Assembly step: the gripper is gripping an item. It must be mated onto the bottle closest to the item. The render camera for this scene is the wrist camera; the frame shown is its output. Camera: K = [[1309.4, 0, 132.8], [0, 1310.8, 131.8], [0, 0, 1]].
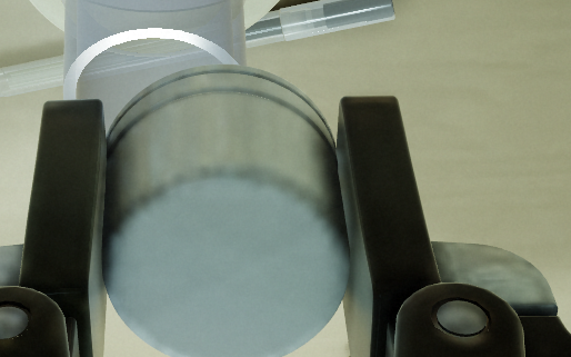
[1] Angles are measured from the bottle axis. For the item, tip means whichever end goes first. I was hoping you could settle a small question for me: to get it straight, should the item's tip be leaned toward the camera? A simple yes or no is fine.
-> Yes
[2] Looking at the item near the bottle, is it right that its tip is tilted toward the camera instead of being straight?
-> No
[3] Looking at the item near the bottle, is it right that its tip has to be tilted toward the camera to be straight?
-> Yes
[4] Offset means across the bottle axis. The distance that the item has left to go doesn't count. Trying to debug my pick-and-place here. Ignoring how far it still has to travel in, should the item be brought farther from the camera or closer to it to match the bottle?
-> Closer
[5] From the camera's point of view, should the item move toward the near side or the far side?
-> Toward the near side.
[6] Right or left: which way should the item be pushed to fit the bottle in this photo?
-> It should be pushed to the left.
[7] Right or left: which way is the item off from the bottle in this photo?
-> It's off to the right.
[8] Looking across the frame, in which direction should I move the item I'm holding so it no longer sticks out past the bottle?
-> To the left.
